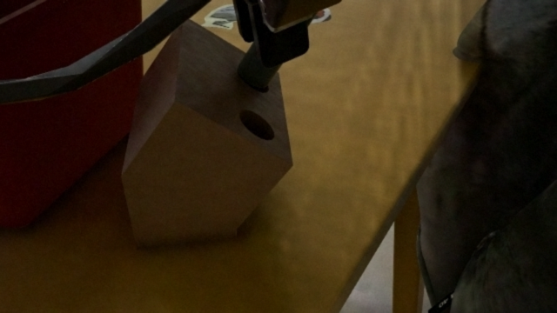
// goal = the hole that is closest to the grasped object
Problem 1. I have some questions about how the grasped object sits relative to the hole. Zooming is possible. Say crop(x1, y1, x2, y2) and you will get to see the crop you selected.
crop(200, 30, 300, 130)
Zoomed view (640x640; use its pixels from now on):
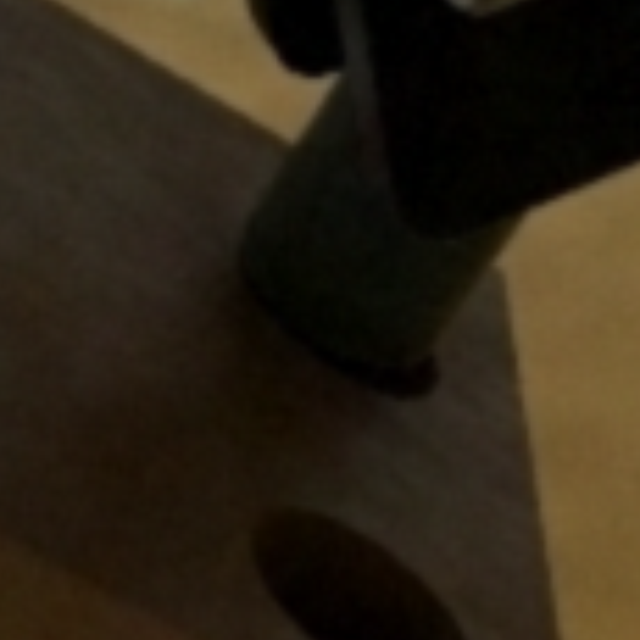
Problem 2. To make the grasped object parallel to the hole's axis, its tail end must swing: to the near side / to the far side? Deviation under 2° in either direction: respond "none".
far side
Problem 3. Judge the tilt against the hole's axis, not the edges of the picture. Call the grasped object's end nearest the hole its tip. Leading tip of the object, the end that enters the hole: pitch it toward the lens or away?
Toward the lens
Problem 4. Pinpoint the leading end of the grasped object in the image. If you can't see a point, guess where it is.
[330, 301]
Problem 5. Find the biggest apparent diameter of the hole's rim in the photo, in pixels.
248 px
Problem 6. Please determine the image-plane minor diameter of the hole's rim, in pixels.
94 px
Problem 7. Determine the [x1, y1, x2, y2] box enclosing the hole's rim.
[236, 229, 439, 398]
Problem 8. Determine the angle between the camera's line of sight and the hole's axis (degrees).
68°
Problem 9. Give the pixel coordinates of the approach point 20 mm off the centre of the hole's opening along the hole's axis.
[504, 98]
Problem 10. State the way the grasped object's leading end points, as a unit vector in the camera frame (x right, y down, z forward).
[-0.52, 0.69, 0.51]
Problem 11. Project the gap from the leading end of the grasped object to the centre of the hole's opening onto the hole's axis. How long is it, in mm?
0.9 mm
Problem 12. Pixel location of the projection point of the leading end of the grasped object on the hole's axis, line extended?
[345, 303]
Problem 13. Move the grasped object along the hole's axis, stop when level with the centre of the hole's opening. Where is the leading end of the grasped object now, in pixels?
[323, 310]
